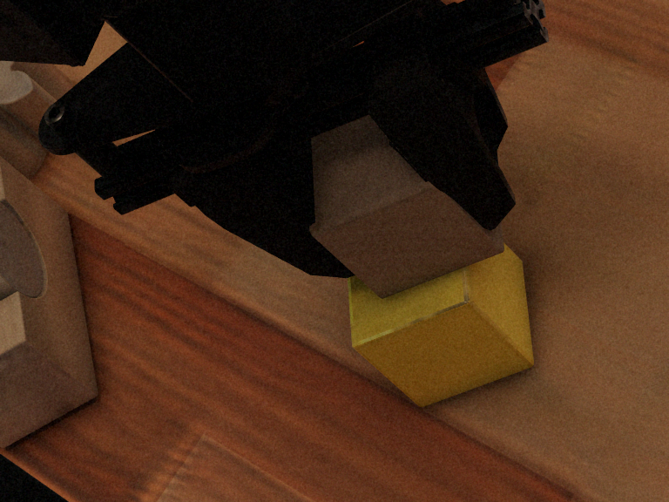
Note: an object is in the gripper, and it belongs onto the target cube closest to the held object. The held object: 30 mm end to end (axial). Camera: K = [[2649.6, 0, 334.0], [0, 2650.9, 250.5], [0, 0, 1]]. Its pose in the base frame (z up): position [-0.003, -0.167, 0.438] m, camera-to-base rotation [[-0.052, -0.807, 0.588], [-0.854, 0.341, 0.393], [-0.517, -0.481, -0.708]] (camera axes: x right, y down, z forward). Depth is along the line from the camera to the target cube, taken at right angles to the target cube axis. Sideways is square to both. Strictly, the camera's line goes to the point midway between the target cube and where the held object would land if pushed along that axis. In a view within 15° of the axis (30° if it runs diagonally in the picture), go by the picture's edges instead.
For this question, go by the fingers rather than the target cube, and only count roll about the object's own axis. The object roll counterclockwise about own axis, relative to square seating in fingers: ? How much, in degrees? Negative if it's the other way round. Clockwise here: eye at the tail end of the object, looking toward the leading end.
+1
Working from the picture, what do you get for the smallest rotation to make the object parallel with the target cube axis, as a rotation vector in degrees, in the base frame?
[0, 1, 0]
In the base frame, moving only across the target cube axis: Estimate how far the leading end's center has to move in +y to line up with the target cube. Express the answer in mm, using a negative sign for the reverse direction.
+9.1
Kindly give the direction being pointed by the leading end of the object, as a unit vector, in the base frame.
[0.01, 0.00, -1.00]
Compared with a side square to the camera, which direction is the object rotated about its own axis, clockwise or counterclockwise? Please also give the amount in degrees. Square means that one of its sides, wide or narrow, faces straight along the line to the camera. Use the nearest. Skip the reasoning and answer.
31° clockwise
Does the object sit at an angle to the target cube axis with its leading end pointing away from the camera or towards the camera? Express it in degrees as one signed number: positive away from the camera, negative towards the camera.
+1
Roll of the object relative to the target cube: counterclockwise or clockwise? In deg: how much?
0°
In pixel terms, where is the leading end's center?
[438, 222]
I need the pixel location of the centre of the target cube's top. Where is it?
[404, 270]
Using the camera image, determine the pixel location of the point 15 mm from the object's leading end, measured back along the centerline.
[402, 187]
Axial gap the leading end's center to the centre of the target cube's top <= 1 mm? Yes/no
yes
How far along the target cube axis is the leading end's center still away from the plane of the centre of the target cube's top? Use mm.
0.3 mm
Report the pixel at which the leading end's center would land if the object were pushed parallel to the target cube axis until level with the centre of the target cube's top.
[438, 222]
